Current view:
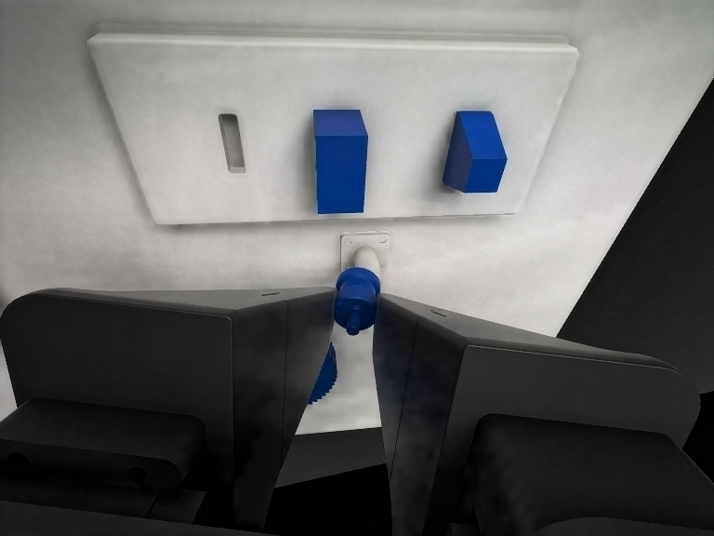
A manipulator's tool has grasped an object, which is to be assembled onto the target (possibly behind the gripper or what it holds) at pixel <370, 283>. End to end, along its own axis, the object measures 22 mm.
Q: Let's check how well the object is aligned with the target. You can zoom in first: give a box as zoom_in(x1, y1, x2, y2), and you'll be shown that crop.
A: zoom_in(280, 230, 440, 390)
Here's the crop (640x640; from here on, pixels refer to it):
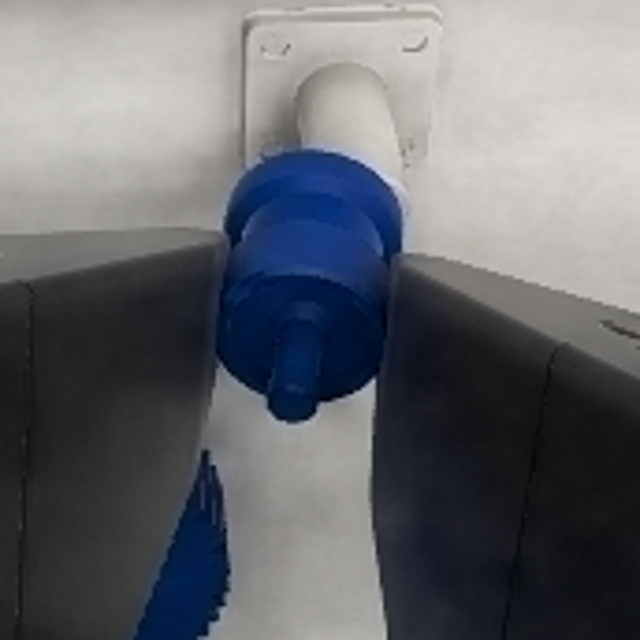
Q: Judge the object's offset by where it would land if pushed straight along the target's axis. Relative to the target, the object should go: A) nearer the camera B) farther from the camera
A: B
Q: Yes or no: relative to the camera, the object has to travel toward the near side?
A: No
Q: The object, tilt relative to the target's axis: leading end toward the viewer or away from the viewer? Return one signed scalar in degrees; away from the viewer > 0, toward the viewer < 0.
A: 10
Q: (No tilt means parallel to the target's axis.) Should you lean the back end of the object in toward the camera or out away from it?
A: away
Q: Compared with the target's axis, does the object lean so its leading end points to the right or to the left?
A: Right
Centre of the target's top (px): [363, 212]
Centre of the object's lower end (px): [314, 220]
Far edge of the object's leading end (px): [326, 289]
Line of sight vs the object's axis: 37°
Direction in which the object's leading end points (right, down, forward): [0.08, -0.56, 0.83]
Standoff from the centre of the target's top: 0.005 m
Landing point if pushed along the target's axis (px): [307, 177]
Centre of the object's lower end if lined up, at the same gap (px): [372, 255]
